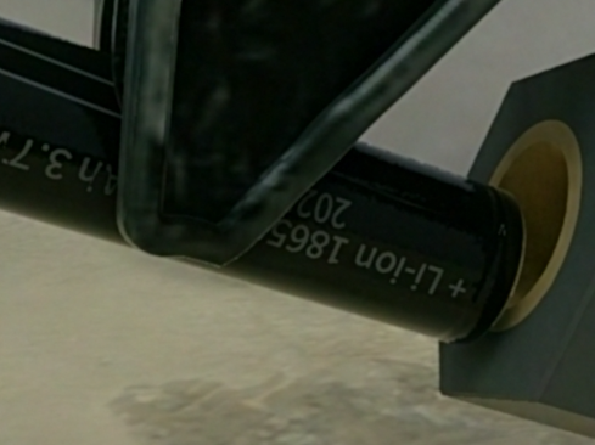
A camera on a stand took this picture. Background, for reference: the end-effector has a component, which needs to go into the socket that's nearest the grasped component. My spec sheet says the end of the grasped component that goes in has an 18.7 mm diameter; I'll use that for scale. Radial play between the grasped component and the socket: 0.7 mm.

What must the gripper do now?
Shift the component 6.1 mm toward the top of the picture and 1.5 mm to the near side. Then guide it straight in.

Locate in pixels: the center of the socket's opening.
[520, 224]

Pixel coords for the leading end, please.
[490, 270]

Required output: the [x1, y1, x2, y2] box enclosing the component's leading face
[450, 194, 534, 348]

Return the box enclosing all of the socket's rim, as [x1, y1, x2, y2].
[476, 140, 568, 309]

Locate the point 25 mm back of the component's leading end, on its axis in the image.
[293, 204]

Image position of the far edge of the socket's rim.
[485, 213]

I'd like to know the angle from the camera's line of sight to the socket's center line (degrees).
64

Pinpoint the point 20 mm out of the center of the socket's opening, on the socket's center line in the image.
[364, 170]

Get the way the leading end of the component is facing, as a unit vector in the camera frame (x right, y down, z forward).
[0.87, 0.33, 0.35]

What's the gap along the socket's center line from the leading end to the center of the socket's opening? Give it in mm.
1.0 mm

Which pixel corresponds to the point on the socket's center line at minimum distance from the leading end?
[512, 221]

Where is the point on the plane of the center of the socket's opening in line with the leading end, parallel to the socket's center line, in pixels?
[498, 273]
